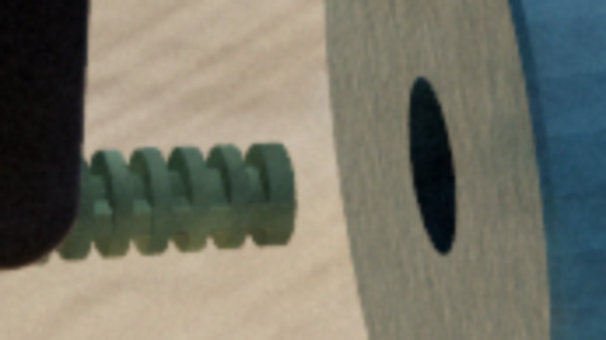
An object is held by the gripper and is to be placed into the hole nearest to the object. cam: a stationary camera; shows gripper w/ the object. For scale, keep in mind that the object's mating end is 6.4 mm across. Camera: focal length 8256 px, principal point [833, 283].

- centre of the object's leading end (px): [283, 193]
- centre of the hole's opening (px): [432, 166]
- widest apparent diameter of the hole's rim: 181 px
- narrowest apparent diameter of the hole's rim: 43 px
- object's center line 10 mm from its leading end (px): [105, 203]
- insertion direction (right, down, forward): [0.95, -0.13, 0.28]
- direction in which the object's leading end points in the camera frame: [0.94, -0.06, 0.33]
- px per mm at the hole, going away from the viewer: 4.3
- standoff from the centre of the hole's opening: 0.009 m
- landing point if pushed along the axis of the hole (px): [434, 173]

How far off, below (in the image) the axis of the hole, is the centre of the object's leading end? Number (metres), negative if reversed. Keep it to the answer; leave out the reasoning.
0.000

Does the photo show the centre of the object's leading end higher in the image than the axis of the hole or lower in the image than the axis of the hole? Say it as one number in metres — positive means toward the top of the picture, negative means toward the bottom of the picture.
0.000

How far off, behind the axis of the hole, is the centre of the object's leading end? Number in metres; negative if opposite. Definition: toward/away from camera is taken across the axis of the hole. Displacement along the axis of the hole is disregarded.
0.000

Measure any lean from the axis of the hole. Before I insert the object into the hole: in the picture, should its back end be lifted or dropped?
Dropped

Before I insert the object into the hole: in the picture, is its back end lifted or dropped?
Lifted
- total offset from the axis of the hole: 0.001 m
